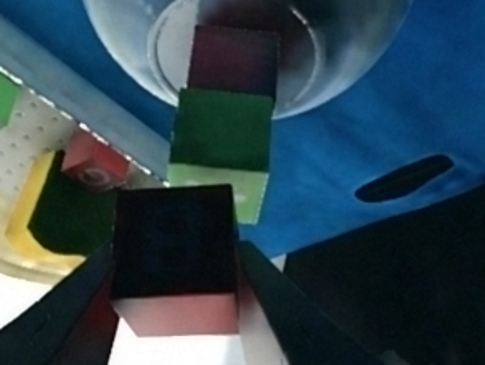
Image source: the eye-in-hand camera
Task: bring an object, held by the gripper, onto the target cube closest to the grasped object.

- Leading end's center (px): (182, 215)
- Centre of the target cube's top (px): (215, 196)
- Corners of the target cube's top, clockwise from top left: (166, 163), (269, 173), (256, 225), (169, 215)
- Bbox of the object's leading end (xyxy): [115, 181, 240, 243]
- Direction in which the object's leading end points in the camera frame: [0.00, -0.89, 0.46]
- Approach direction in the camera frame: [0.09, -0.88, 0.46]
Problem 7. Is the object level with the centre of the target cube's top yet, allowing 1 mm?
No
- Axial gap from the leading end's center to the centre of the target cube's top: 16 mm
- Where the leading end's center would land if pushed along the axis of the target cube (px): (189, 167)
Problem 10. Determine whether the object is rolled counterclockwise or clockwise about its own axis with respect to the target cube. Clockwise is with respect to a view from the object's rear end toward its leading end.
Counterclockwise
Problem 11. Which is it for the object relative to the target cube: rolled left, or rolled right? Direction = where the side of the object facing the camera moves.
Left
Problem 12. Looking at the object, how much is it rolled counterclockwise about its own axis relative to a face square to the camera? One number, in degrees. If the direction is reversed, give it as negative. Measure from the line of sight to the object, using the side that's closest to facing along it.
10
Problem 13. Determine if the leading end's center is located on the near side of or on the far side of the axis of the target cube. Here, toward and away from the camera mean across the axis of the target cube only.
Near side
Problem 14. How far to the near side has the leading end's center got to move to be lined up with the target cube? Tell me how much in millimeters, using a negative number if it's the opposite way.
-14
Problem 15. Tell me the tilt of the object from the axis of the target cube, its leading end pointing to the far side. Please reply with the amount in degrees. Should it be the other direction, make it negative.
1
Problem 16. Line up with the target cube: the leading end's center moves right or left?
Right
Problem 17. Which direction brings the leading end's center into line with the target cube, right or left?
Right
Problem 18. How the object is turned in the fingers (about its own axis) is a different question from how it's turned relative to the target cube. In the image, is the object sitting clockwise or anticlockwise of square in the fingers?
anticlockwise
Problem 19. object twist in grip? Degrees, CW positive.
-8°
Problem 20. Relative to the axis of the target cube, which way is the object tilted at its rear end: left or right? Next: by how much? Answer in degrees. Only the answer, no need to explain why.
Right, 5°
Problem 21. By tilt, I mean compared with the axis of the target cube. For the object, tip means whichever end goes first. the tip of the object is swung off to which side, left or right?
left
